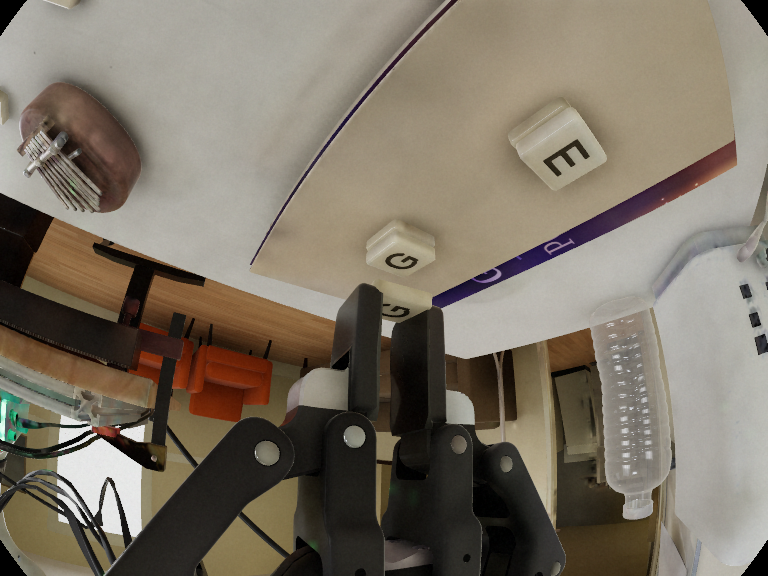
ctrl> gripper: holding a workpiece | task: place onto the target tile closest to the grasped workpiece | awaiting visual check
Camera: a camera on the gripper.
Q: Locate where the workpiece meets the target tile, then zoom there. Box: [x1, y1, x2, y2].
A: [290, 190, 460, 360]
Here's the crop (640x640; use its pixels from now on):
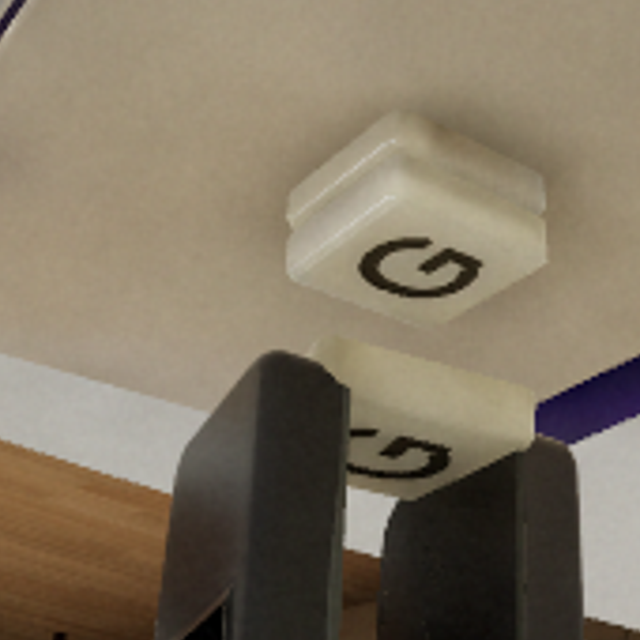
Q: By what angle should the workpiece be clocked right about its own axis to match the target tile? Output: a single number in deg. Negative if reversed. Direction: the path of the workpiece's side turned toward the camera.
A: 15
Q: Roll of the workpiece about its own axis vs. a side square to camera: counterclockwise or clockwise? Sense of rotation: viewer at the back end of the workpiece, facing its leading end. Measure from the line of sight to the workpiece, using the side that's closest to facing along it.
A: Clockwise
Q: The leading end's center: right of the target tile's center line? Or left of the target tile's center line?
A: Left
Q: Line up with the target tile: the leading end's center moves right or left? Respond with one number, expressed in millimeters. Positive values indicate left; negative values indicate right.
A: -2
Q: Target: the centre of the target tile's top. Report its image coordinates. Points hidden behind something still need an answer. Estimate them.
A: (416, 272)
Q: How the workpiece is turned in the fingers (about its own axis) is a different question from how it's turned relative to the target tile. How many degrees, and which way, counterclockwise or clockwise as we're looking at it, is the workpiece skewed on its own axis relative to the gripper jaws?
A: 6 degrees counterclockwise
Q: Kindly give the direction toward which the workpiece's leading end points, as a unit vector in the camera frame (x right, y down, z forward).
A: [0.11, -0.89, 0.43]
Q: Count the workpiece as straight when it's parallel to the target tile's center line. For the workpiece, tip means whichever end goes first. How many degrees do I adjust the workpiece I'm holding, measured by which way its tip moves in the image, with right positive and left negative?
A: -5°
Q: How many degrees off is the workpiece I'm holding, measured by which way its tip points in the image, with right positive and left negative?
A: 5°
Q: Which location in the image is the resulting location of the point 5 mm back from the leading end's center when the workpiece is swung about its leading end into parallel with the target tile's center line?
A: (390, 456)
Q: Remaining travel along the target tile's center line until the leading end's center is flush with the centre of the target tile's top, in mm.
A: 17 mm
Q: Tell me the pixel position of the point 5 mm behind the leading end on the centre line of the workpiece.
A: (385, 456)
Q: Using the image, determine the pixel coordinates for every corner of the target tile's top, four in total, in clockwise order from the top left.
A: (278, 280), (398, 193), (556, 264), (430, 336)
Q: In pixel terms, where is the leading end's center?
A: (391, 403)
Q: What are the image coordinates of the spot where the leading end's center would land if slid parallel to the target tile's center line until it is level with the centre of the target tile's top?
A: (392, 236)
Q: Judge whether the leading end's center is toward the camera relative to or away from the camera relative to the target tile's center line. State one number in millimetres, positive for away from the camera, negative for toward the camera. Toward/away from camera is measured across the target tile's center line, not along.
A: -7
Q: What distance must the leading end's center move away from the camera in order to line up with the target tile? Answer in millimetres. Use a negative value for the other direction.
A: 7
